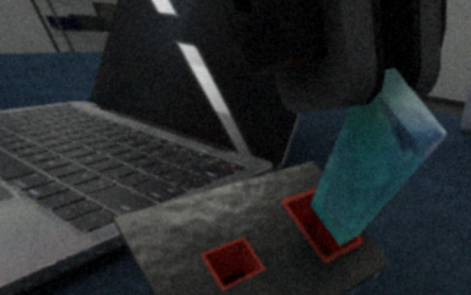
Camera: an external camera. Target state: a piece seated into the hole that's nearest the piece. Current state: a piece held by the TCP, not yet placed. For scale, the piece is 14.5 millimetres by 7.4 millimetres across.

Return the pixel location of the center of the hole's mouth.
[323, 221]
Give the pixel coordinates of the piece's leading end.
[334, 219]
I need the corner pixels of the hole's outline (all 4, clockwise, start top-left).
[286, 203], [322, 190], [358, 239], [324, 258]
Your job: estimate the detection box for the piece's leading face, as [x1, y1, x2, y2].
[309, 194, 359, 247]
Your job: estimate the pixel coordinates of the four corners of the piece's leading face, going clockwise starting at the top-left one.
[309, 204], [330, 194], [359, 234], [339, 247]
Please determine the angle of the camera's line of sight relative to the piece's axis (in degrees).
30°
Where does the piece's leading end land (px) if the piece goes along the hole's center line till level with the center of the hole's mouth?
[331, 226]
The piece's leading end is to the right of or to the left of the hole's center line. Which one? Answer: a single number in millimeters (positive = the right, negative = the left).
3
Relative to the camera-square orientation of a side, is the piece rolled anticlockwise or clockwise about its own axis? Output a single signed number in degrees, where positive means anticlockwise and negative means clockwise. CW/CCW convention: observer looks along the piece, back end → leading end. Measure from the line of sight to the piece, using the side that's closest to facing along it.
-25
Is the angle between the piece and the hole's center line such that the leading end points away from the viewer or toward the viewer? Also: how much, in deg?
away, 6°
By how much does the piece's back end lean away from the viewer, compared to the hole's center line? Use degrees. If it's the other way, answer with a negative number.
-6
